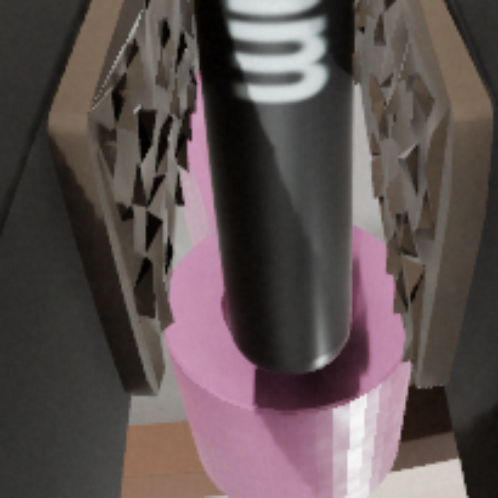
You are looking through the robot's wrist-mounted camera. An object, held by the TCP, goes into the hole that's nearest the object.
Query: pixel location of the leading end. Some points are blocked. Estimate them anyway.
(290, 334)

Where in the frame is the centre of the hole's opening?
(289, 302)

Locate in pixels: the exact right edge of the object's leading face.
(348, 331)

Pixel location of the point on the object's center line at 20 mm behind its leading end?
(284, 227)

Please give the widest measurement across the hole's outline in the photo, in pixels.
136 px

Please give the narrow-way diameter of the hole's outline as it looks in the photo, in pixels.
106 px

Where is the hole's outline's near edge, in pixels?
(292, 358)

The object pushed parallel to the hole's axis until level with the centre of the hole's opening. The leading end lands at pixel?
(291, 345)

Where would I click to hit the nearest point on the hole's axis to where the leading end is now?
(288, 291)

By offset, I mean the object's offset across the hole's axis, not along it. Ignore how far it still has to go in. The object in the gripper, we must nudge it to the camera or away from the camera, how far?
Away from the camera, 7.5 mm.

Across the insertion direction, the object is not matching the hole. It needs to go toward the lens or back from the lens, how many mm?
Back from the lens, 7.5 mm.

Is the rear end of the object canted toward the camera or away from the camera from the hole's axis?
Away

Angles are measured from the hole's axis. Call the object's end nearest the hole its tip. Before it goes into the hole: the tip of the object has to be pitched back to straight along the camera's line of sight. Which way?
Away from the lens
